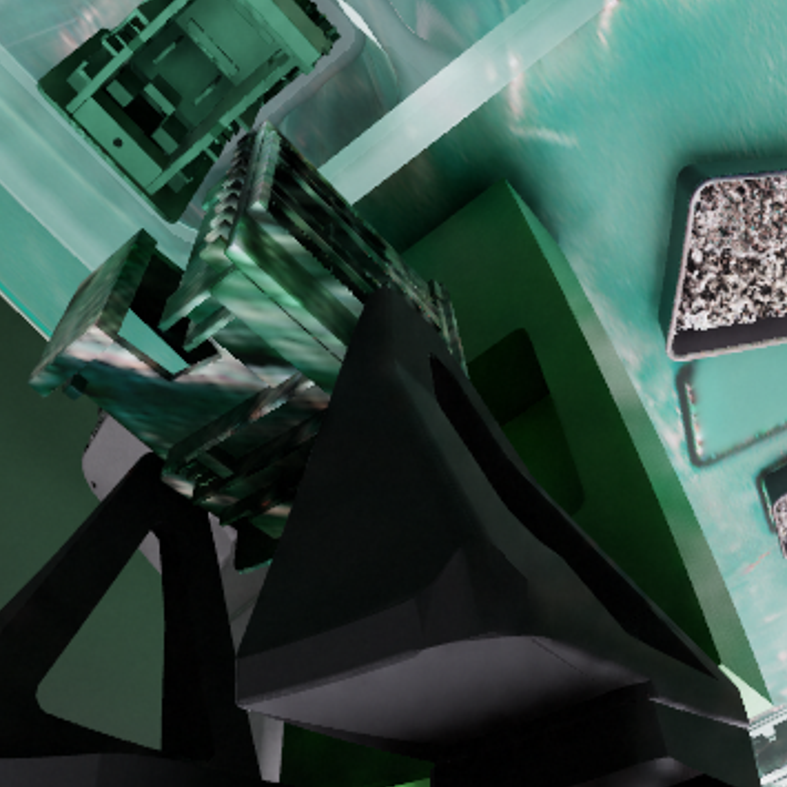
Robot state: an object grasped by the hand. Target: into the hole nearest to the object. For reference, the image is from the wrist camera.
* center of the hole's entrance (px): [435, 473]
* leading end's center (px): [348, 431]
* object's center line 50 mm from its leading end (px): [169, 280]
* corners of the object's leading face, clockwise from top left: [259, 405], [447, 281], [489, 468], [235, 589]
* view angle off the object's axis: 56 degrees
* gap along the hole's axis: 25.0 mm
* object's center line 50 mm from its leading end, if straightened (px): [169, 276]
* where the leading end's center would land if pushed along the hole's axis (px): [420, 489]
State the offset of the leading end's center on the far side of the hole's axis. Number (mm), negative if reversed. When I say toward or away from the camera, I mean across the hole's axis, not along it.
0.4
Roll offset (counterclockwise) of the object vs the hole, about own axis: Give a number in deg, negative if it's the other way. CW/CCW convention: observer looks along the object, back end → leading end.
-1
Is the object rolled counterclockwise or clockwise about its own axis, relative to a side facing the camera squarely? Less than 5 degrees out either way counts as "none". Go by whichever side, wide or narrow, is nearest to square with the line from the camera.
clockwise
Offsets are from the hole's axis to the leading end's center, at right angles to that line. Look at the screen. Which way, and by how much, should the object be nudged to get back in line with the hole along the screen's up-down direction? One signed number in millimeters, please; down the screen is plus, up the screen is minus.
-5.1 mm
